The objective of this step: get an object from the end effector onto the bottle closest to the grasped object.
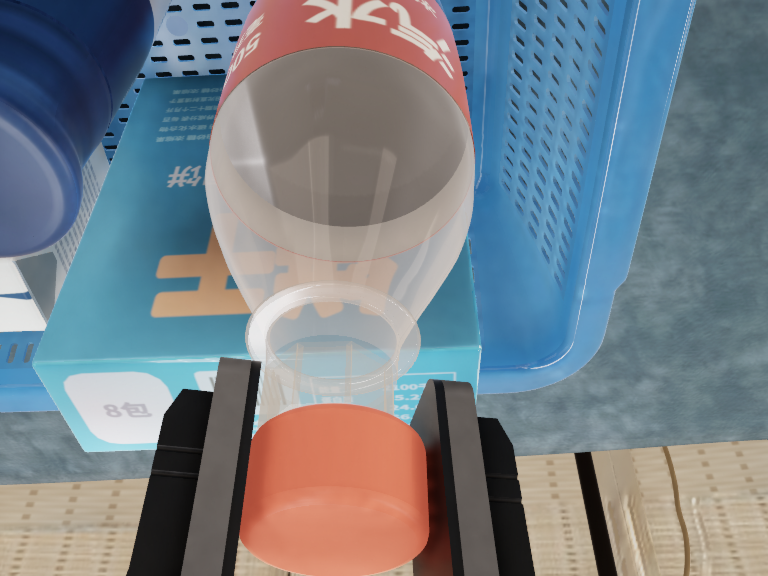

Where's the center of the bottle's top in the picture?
(327, 442)
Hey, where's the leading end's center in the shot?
(338, 448)
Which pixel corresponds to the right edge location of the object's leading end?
(424, 451)
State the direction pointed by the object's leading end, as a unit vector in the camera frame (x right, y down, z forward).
[0.00, -0.73, 0.68]
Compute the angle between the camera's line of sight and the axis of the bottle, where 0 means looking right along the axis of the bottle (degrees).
58 deg
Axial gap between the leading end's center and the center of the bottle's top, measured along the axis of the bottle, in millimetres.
1 mm
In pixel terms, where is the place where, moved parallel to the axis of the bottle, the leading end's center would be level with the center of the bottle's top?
(338, 442)
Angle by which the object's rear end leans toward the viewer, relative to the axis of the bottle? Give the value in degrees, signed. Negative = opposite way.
-1
